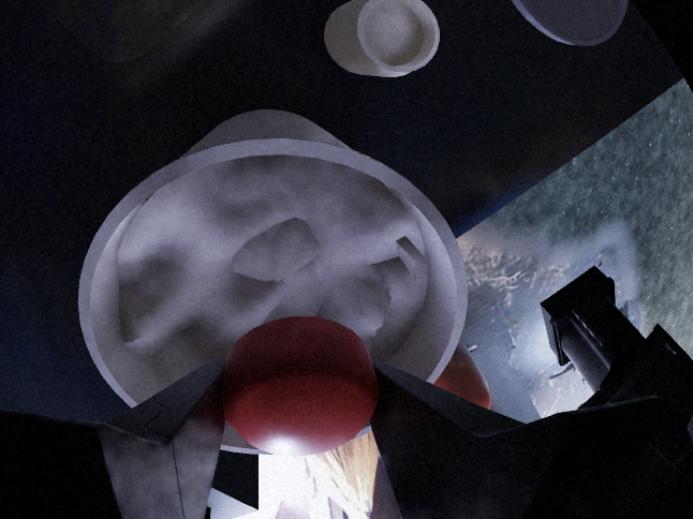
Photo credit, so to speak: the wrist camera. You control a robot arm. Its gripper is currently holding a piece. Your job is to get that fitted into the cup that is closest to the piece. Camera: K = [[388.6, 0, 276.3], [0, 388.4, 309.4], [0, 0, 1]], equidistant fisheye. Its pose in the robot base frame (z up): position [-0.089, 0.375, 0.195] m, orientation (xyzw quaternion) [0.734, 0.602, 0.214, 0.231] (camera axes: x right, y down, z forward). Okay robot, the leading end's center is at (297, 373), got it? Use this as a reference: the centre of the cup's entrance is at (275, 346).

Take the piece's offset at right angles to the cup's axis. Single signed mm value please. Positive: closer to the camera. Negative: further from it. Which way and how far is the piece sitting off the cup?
-8.1

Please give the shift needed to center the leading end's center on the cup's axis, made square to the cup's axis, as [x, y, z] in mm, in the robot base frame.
[-8.6, -4.7, 0.0]

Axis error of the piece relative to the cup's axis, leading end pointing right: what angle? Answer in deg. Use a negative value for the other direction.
1

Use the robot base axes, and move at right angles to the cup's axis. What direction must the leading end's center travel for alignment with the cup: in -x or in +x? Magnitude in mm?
8.6 mm -x

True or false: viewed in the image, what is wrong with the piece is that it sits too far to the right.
True

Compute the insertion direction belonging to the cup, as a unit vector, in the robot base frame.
[0.00, 0.00, -1.00]

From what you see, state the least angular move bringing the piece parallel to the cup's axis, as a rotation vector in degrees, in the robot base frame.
[-1, -1, 0]
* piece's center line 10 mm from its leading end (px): (300, 401)
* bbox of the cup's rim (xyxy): [90, 155, 455, 449]
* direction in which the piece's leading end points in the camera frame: [-0.03, -0.61, 0.79]
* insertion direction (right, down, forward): [-0.04, -0.60, 0.80]
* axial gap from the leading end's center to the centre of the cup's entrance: 3.6 mm
